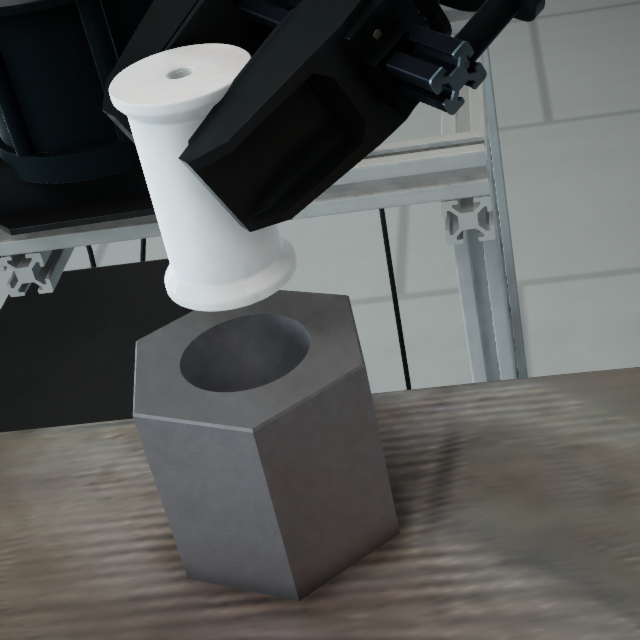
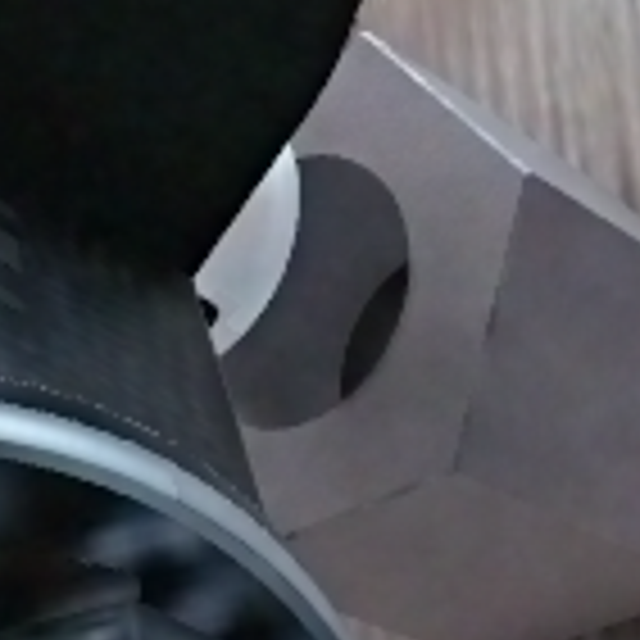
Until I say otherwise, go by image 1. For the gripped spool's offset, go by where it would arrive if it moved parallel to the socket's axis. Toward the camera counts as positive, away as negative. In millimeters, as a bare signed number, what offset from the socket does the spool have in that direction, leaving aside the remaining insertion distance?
-1.6
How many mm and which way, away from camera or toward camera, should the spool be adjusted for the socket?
1.6 mm toward the camera.
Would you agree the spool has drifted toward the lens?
No
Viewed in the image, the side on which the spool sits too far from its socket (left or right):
Right
